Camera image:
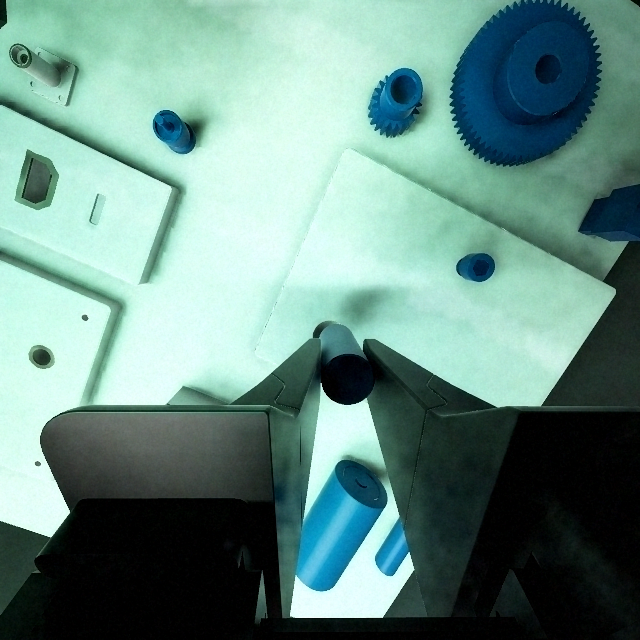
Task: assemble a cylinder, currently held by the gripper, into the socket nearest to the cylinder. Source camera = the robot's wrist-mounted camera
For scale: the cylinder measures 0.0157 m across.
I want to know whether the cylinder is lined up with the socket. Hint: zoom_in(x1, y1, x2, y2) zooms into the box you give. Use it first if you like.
zoom_in(280, 290, 400, 410)
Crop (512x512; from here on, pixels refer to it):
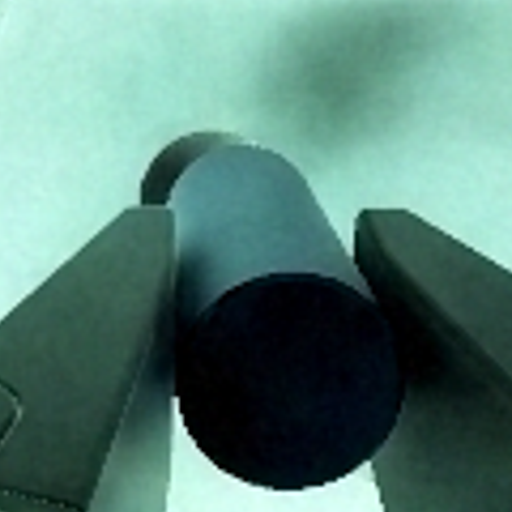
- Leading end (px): (240, 217)
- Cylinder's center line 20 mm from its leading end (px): (256, 269)
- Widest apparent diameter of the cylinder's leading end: 150 px
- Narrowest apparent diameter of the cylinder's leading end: 145 px
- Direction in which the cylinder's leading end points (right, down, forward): [-0.02, -0.17, 0.99]
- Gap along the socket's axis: 14.6 mm
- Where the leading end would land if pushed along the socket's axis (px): (230, 182)
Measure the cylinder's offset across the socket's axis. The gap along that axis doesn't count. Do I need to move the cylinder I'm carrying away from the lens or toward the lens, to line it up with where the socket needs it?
I need to move it away from the lens.
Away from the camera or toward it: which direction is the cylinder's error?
Toward the camera.
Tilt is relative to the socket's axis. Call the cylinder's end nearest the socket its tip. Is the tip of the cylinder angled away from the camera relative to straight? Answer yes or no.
yes
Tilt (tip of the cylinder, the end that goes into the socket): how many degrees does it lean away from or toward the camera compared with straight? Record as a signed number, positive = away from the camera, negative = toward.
2.9°
